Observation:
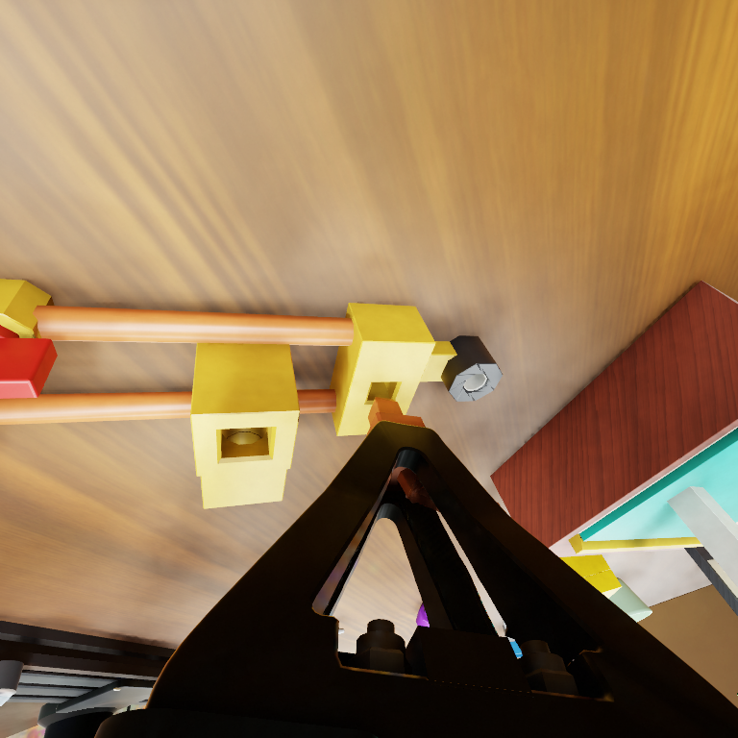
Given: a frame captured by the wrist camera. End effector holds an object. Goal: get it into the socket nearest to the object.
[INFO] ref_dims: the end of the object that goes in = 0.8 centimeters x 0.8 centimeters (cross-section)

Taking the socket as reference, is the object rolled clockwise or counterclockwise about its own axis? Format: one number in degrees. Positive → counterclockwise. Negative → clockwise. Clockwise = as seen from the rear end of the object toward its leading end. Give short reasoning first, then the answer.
Across its leading end, its midline runs from (371, 402) to (390, 405)
Matched to the socket, that would run from (370, 404) to (390, 404)
So it's rolled about 8° clockwise
Final answer: -8

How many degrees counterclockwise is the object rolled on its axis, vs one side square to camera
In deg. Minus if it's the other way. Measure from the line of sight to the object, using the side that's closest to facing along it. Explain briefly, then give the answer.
Across its leading end, its midline runs from (371, 402) to (390, 405)
Square to the camera, that would run from (370, 407) to (390, 400)
So it's rolled about 35° clockwise
Final answer: -35

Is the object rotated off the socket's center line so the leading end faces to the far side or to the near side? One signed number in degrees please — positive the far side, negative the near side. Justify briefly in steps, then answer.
Leading end at (380, 404)
30 mm back along its center line: (406, 475)
If it were straight, that would be at (408, 485)
The difference has a component of 8.5 px to the near side
At about 1.78 px/mm, that's 8.5 / 1.78 = 4.8 mm
Its rear end leans asin(4.8 / 30) = 9° that way, so its leading end points to the far side
Final answer: 9

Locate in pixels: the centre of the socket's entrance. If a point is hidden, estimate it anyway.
(382, 393)

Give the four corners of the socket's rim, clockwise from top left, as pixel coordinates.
(372, 383), (400, 382), (392, 402), (366, 403)

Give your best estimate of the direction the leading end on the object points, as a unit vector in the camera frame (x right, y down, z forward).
[-0.21, -0.56, 0.80]

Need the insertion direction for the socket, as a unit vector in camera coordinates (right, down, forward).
[-0.24, -0.68, 0.69]

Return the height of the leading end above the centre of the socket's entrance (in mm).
4.1

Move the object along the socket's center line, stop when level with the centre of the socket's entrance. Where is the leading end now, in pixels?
(377, 395)
